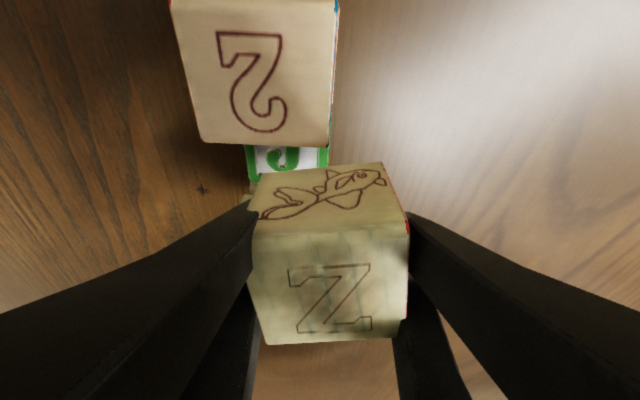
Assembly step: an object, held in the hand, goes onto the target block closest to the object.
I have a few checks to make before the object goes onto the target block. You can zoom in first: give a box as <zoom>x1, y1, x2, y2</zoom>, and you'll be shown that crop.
<zoom>110, 20, 490, 400</zoom>
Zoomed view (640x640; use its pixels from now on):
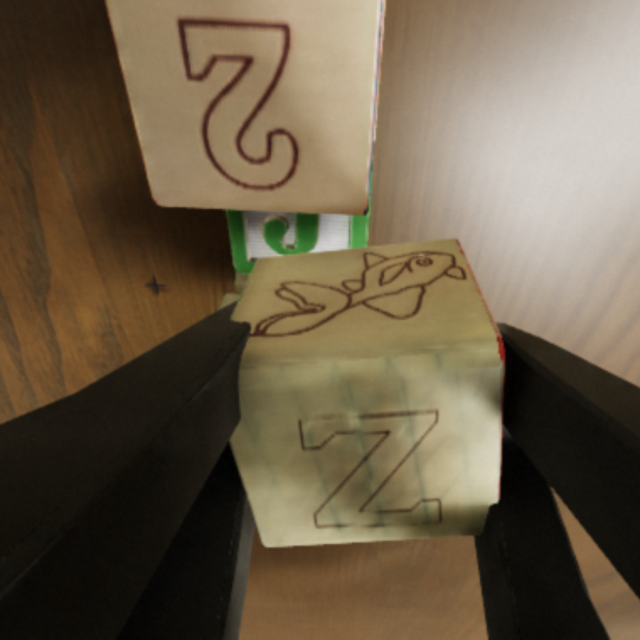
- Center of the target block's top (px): [297, 220]
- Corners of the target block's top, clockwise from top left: [215, 147], [375, 155], [365, 281], [233, 275]
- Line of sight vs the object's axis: 32.0 deg
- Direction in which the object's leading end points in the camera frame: [0.02, -0.49, 0.87]
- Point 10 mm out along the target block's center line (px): [292, 246]
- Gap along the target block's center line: 30.6 mm
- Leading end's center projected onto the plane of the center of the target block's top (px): [366, 230]
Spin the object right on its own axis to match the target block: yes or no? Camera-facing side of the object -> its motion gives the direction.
Yes
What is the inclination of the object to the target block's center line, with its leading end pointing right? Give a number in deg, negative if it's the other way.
0.9
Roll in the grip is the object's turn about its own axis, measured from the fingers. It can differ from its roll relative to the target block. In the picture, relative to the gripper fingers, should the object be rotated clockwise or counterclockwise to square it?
It should be rotated clockwise.
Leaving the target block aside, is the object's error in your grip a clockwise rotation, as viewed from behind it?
No
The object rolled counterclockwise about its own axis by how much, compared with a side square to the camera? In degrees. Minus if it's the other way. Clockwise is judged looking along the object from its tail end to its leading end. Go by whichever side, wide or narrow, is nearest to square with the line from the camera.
5.4
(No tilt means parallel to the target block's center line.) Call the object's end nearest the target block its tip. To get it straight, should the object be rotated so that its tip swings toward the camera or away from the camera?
Toward the camera
